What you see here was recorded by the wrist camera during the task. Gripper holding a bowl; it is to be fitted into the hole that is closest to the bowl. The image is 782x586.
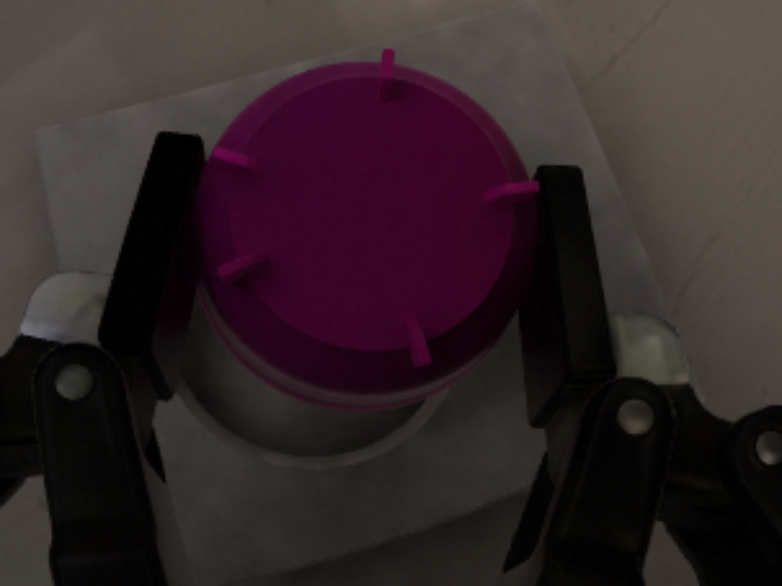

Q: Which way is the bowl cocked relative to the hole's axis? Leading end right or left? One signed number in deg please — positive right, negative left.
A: 1
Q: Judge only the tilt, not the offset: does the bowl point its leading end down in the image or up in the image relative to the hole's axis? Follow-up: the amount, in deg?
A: down, 1°
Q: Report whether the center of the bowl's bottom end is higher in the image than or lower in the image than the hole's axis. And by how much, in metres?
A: higher, 0.0126 m
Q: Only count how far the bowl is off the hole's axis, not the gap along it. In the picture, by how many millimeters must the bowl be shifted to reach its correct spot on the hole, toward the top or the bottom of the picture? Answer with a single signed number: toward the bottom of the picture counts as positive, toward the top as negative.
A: +12.6 mm
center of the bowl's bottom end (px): [359, 244]
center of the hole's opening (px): [311, 317]
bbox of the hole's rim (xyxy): [154, 168, 466, 469]
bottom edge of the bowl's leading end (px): [358, 411]
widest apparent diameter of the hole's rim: 312 px
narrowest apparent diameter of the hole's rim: 298 px
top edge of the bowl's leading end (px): [362, 88]
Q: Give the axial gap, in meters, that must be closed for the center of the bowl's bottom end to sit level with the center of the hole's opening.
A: Unclear when looking along the axis: probably 0.0210 to 0.0380 m. A side view would settle it.
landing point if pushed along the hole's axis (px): [351, 259]
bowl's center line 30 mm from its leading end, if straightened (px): [375, 215]
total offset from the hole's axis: 0.0150 m
